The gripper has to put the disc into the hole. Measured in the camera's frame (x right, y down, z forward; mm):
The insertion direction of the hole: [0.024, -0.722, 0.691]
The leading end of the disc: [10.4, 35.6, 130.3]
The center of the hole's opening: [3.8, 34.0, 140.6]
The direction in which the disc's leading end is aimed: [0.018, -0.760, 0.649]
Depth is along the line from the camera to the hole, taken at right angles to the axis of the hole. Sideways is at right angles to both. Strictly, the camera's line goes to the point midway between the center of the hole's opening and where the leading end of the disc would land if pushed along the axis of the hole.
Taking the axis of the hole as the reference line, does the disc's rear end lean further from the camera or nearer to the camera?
Further
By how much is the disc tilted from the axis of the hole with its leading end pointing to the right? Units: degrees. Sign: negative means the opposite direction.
0
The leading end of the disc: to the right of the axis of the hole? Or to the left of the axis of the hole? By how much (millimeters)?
7.1 mm right
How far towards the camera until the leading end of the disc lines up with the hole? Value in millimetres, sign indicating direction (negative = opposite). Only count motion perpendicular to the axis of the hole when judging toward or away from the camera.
-6.0
